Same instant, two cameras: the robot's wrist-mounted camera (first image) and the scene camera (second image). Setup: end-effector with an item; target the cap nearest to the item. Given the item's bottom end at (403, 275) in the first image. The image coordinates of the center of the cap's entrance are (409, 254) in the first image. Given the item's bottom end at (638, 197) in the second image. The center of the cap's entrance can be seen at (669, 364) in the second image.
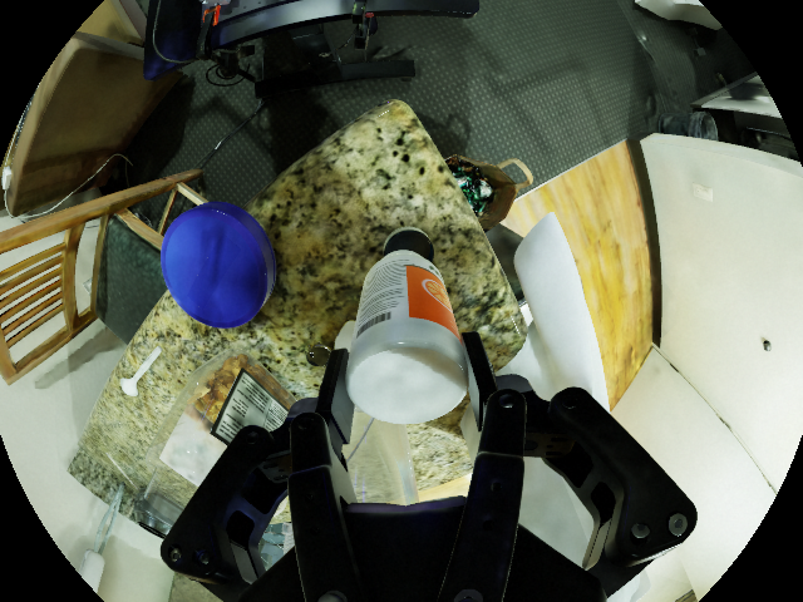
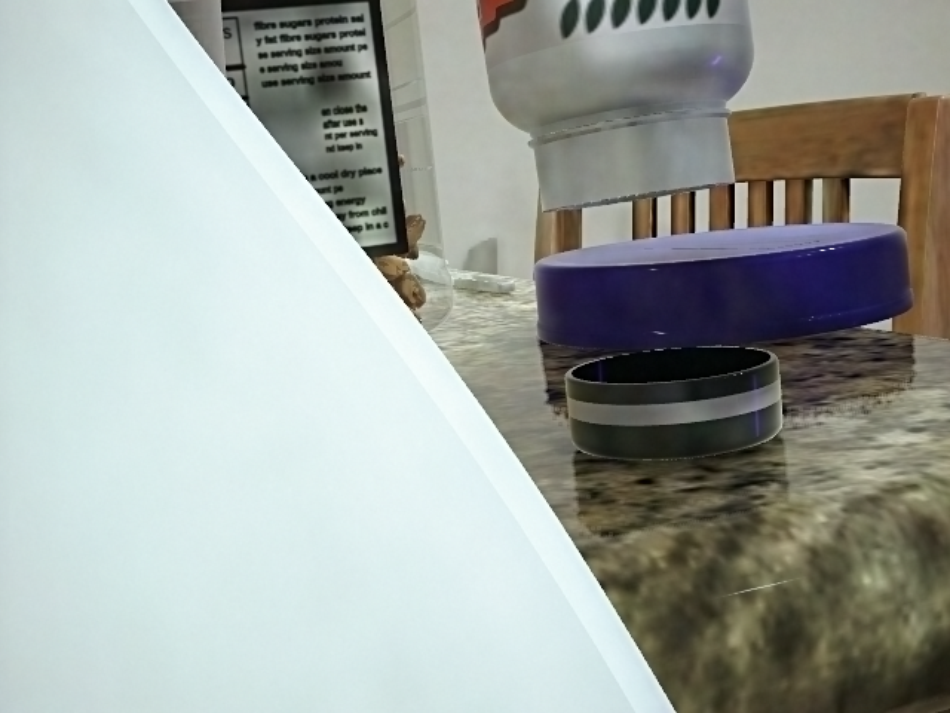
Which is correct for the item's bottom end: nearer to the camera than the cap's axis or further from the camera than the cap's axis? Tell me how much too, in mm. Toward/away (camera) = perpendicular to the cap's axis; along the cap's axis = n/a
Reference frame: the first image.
2.2 mm further
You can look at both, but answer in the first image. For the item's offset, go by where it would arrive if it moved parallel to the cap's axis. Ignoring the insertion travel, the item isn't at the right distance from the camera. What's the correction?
Bring it closer to the camera.
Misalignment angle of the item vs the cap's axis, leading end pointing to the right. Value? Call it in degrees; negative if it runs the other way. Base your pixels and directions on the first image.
4
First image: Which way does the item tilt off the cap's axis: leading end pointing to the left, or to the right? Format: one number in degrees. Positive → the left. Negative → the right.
-4
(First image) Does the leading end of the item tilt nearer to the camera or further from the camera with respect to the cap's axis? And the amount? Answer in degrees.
2° nearer
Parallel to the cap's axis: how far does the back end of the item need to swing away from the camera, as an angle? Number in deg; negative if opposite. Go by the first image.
-2
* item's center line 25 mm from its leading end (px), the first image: (403, 292)
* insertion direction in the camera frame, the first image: [-0.08, -0.46, 0.88]
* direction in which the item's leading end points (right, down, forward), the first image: [-0.01, -0.51, 0.86]
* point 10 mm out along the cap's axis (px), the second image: (665, 311)
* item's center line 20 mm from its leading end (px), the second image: (623, 92)
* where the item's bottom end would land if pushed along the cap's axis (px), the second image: (652, 359)
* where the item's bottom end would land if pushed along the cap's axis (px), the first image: (399, 259)
